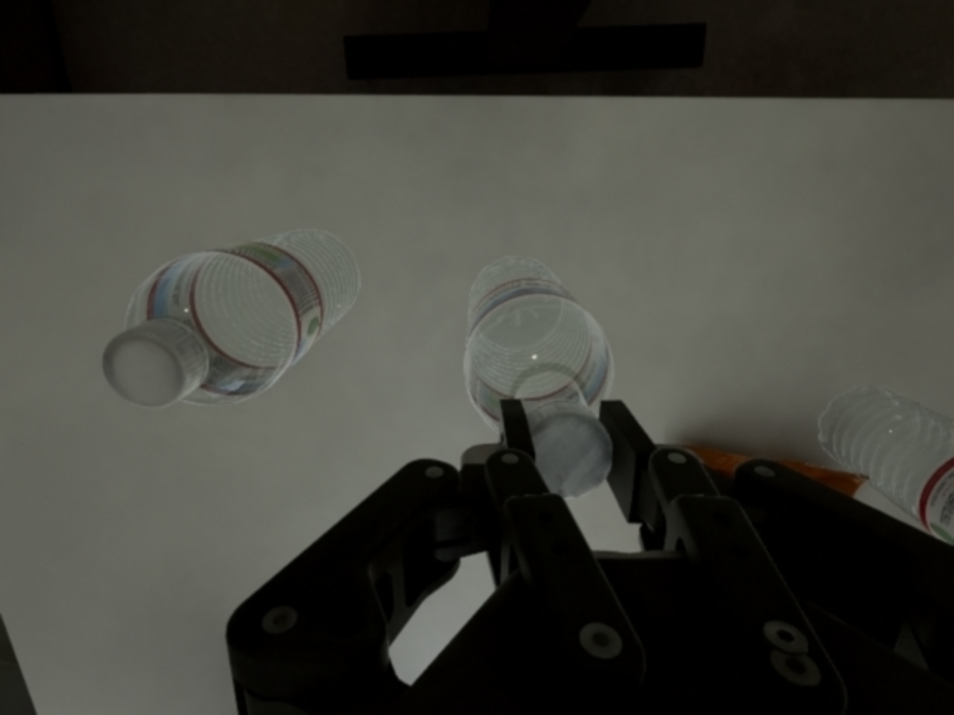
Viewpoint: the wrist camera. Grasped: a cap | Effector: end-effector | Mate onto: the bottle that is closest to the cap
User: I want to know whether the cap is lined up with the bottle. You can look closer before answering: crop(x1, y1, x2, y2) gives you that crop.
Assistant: crop(480, 330, 660, 510)
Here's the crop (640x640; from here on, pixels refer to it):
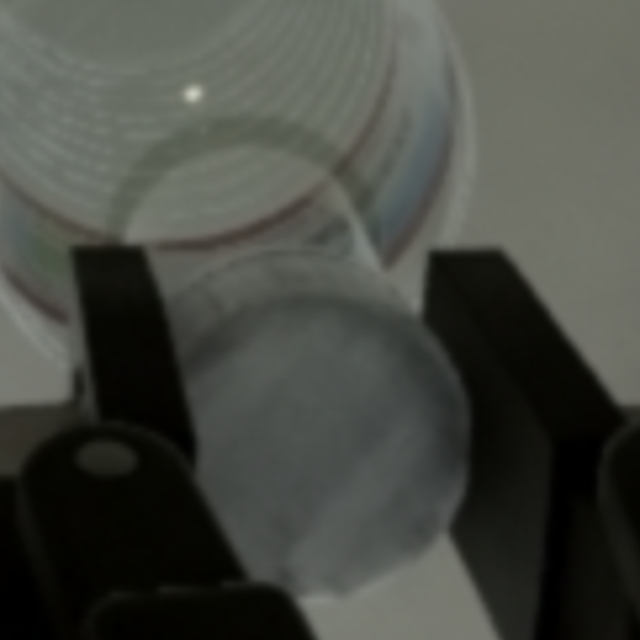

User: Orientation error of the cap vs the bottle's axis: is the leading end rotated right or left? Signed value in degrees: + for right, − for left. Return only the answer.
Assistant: -4

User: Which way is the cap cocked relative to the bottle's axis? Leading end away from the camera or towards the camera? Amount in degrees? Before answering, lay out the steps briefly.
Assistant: If it were straight, the cap would be seen about 29° from end-on
It's seen about 21° from end-on
Its back end leans 29 - 21 = 8° towards the camera, so its leading end points away from the camera
Final answer: Away, 8°

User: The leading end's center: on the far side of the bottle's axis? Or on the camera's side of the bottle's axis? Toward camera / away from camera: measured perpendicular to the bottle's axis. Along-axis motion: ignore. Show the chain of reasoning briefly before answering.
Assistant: Leading end at [282, 395], bottle at [242, 255]
Gap along the axis ≈ 24.8 mm
Pushed straight on, it lands at [246, 283]
Its miss has a component of 28.6 px away from the camera
Scale that way ≈ 8.86 px/mm
Offset = 28.6 / 8.86 = 3.2 mm
Final answer: Far side

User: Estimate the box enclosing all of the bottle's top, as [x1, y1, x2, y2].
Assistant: [99, 119, 386, 385]

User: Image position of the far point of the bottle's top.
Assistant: [282, 378]

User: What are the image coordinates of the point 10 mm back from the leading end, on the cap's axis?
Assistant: [302, 433]

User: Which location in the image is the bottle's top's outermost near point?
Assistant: [200, 125]

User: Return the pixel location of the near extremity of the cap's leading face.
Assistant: [234, 252]

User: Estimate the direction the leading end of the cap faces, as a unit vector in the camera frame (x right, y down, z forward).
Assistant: [-0.02, -0.17, 0.99]
